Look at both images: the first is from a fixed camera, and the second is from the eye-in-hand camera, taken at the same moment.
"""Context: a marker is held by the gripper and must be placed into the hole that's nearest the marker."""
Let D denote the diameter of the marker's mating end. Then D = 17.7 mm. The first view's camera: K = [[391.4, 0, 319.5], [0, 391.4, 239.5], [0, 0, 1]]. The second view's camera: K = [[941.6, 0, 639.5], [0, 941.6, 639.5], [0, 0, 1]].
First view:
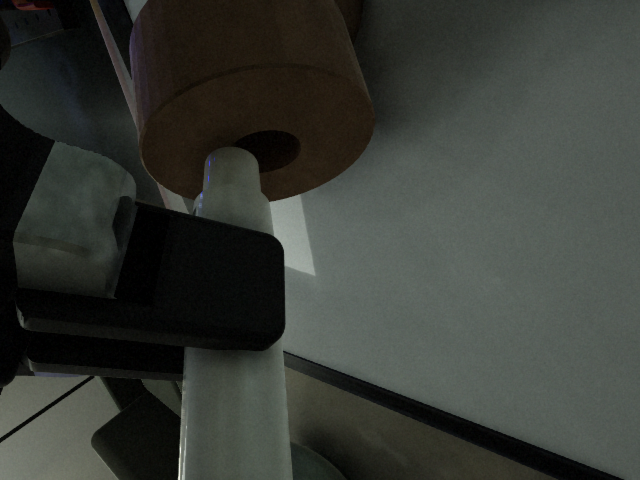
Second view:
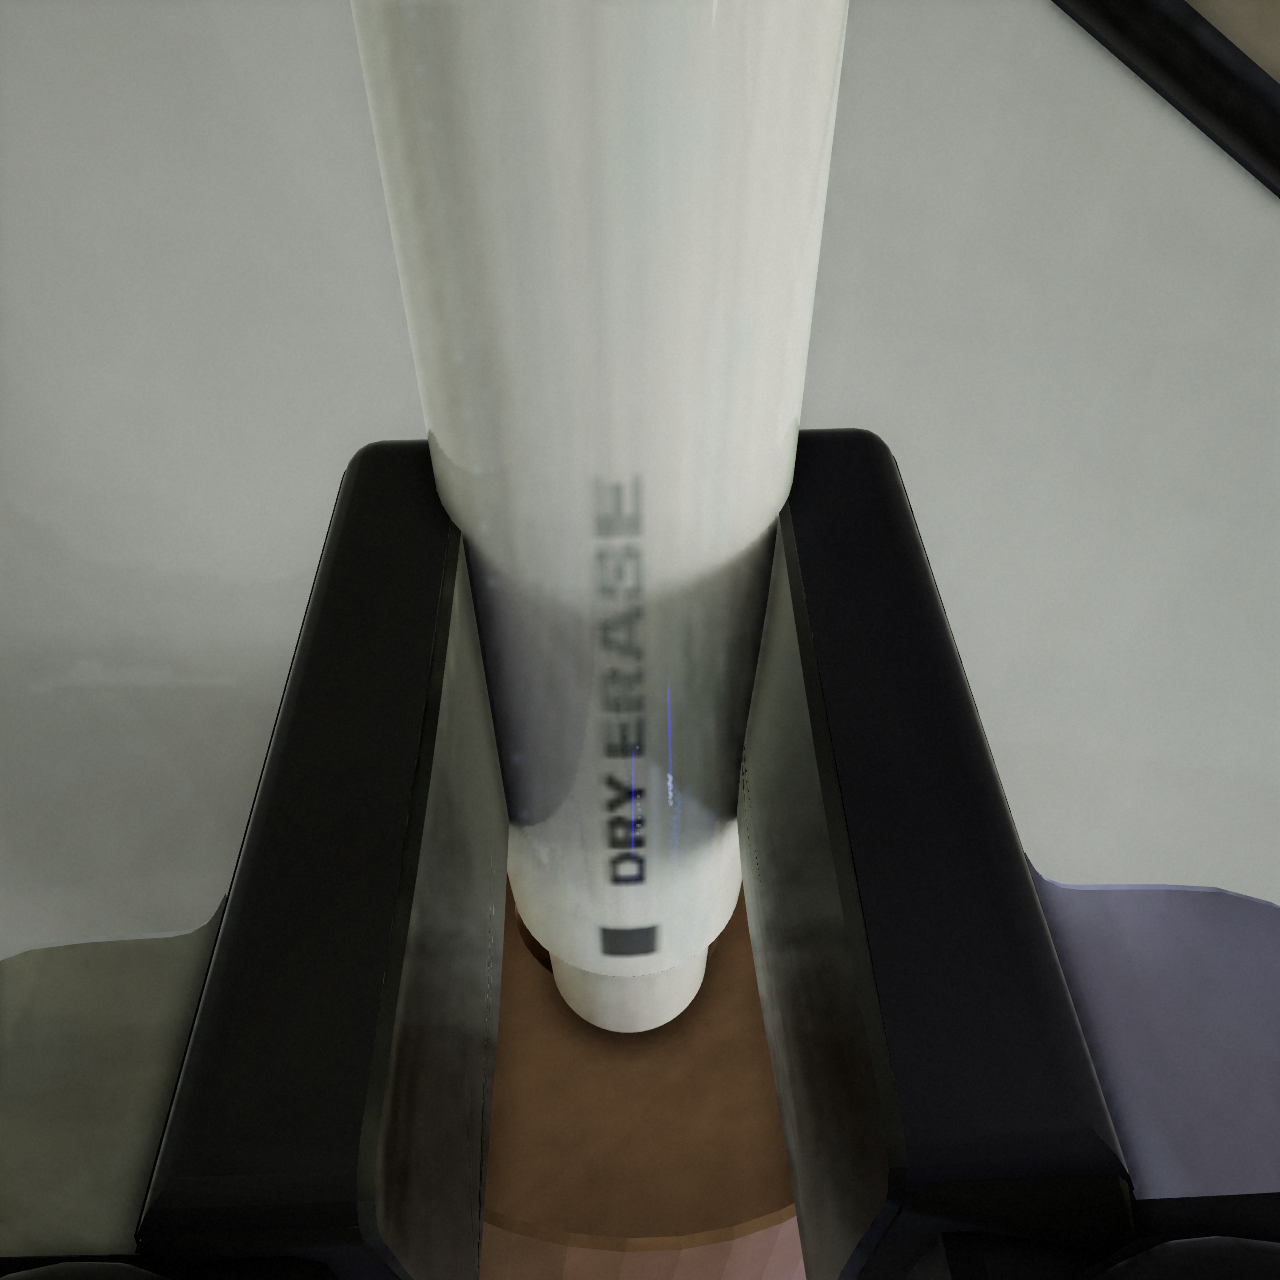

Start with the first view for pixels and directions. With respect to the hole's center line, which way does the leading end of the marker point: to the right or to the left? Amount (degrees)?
Right, 6 deg
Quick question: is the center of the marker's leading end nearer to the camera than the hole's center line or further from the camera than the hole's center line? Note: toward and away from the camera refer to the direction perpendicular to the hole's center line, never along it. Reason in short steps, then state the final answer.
The first view: leading end at [232, 163], hole at [264, 153]
The second view: leading end at [629, 962], hole at [618, 910]
Let g be the gap along the axis, d the offset away from the first view's camera, and s the offset to the right in the first view
s ≈ -8.8 mm
In the first view it looks 1.0 mm out along the axis: 0.84 g + 0.53 d + 0.03 s = 1.0
In the second view it looks 1.7 mm across the axis (right is positive): 0.81 d - 0.59 s = 1.7
Solving: g = 4.2 mm, d = -4.3 mm
Answer: Nearer
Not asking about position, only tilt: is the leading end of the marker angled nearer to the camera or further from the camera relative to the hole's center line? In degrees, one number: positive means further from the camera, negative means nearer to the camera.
13
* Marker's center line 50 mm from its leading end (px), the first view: [234, 361]
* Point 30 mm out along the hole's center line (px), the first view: [287, 257]
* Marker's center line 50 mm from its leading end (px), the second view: [615, 470]
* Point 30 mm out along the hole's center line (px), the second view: [662, 653]
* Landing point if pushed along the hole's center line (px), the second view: [623, 994]
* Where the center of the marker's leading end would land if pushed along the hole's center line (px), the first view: [229, 149]
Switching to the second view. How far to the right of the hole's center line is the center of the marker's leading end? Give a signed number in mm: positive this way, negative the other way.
1.9
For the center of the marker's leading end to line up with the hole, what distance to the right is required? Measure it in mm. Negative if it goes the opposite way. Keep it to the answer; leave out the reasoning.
-1.9
